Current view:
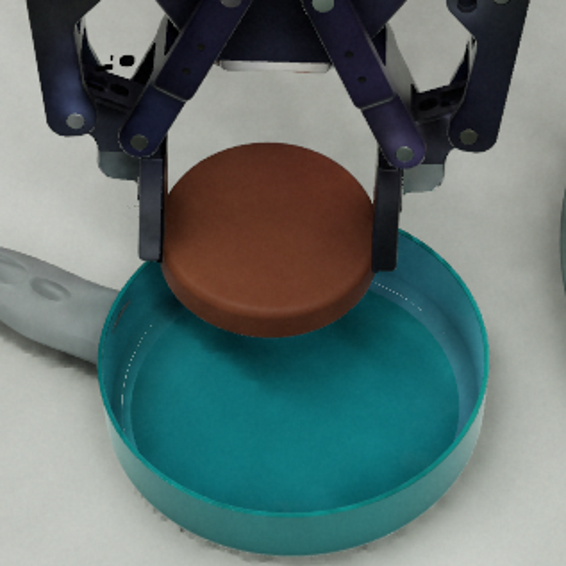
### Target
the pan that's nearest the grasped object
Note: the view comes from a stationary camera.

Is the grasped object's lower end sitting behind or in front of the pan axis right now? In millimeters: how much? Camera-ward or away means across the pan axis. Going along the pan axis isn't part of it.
31.9 mm behind

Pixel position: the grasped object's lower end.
(269, 253)

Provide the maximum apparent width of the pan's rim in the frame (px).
382

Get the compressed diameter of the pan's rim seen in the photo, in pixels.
303

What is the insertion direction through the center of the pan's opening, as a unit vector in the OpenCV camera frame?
[-0.02, 0.64, 0.77]

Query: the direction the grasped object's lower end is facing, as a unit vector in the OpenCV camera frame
[-0.05, 0.64, 0.77]

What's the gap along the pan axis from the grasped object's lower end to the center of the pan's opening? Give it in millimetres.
8.1 mm

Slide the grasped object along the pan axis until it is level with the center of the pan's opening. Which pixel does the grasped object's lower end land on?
(270, 270)

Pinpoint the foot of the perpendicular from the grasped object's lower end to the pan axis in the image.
(293, 339)

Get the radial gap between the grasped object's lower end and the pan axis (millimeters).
32.5
